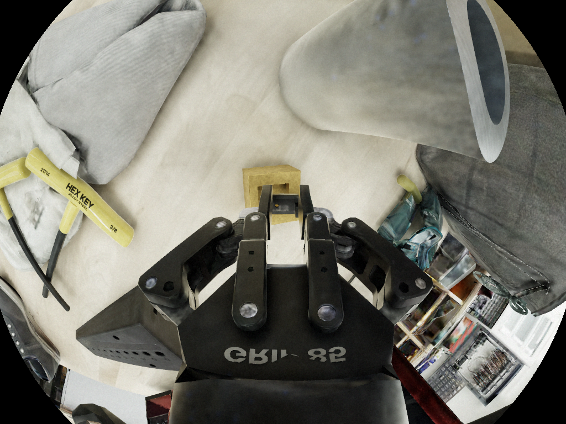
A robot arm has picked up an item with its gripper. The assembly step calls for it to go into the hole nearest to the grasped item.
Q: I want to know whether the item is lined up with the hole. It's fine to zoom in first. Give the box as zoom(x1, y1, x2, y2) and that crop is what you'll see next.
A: zoom(250, 140, 350, 240)
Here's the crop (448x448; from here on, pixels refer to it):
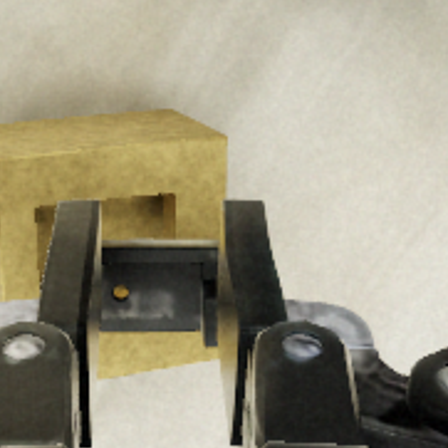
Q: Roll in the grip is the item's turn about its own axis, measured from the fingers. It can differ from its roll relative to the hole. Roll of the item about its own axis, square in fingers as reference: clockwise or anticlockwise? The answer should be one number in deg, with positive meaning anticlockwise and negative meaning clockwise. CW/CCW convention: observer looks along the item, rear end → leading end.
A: 2
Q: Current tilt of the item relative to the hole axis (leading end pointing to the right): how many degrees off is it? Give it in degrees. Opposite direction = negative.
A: 20
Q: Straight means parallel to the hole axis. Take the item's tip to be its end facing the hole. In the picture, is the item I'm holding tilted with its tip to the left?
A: No
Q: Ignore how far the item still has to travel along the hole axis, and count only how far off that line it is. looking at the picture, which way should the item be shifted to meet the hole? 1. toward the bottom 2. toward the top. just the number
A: 2
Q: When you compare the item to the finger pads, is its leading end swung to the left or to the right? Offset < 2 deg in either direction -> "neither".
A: neither
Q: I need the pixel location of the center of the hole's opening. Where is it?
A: (108, 252)
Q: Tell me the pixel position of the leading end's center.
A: (158, 284)
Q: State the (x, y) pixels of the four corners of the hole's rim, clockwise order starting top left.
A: (34, 207), (176, 190), (176, 294), (41, 315)
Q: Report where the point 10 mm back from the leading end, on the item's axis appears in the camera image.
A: (159, 306)
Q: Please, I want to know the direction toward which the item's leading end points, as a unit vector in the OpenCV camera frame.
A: [-0.01, -0.40, 0.92]
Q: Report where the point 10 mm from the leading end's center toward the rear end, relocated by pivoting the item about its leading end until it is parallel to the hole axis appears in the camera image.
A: (179, 305)
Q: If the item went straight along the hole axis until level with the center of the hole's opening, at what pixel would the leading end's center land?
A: (134, 261)
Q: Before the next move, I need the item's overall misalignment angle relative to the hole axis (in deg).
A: 20 deg
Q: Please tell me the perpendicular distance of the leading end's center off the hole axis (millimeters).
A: 5 mm
